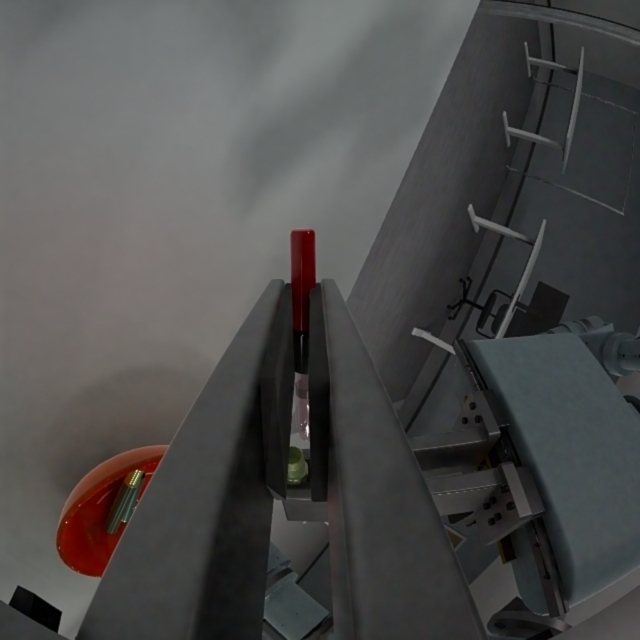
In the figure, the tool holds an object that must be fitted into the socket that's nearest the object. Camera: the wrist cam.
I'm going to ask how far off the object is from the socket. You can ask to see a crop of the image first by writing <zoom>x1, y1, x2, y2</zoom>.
<zoom>250, 350, 370, 470</zoom>
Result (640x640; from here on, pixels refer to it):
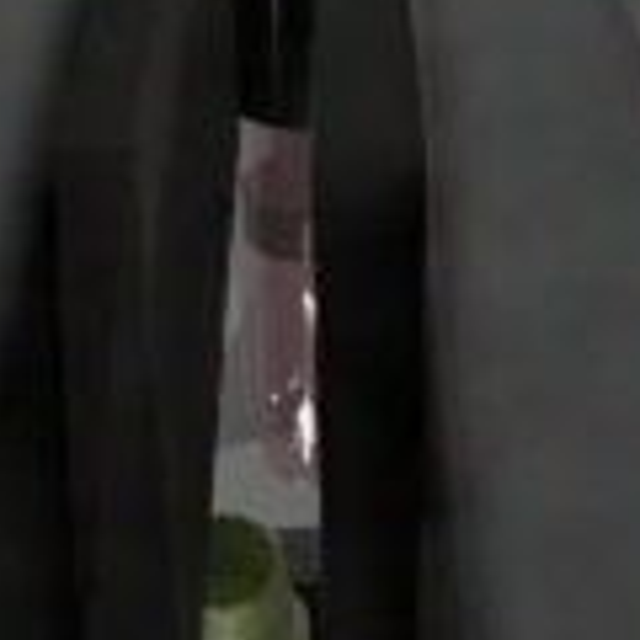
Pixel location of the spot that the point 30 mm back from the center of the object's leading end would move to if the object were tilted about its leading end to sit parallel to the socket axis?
(295, 156)
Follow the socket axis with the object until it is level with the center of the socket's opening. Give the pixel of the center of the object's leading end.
(305, 481)
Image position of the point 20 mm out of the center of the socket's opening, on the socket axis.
(203, 391)
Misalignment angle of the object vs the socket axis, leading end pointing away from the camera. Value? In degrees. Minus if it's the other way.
-12
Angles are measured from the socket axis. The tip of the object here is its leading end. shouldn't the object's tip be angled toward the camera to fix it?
no
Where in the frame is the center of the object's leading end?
(304, 455)
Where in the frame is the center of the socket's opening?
(221, 559)
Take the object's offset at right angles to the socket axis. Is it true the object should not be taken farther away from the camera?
Yes
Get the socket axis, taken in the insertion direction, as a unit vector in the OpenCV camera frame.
[-0.01, 0.80, 0.60]
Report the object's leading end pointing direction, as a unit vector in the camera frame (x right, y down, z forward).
[0.00, 0.90, 0.43]
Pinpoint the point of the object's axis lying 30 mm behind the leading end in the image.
(293, 85)
